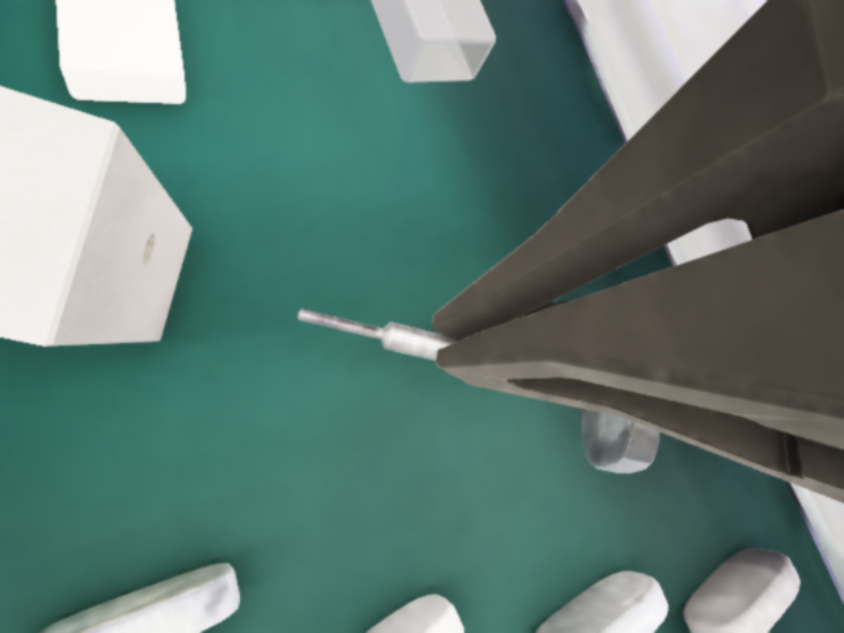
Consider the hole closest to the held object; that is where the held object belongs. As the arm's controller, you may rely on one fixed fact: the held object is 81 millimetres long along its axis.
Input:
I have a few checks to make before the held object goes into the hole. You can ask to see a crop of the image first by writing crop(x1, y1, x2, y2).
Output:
crop(80, 40, 510, 470)
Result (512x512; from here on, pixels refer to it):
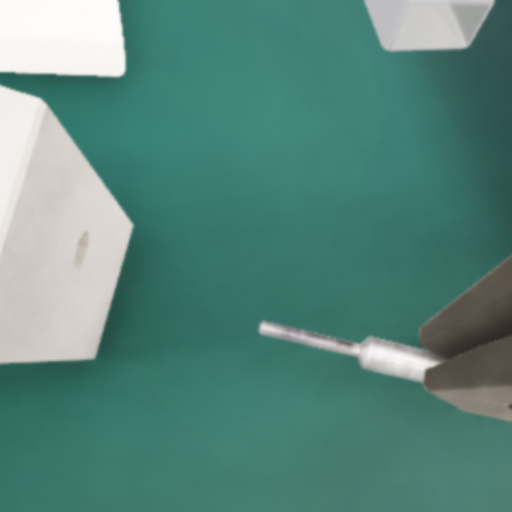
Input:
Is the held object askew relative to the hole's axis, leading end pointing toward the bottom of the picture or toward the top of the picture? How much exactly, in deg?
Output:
down, 1°
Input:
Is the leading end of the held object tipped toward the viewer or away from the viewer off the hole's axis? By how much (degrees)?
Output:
away, 1°
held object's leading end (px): (259, 326)
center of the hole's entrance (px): (81, 250)
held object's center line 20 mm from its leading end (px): (370, 353)
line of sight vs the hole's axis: 77°
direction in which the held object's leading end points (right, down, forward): [-0.94, -0.24, -0.24]
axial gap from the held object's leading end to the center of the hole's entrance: 29.7 mm
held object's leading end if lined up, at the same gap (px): (266, 298)
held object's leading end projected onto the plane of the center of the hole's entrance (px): (73, 280)
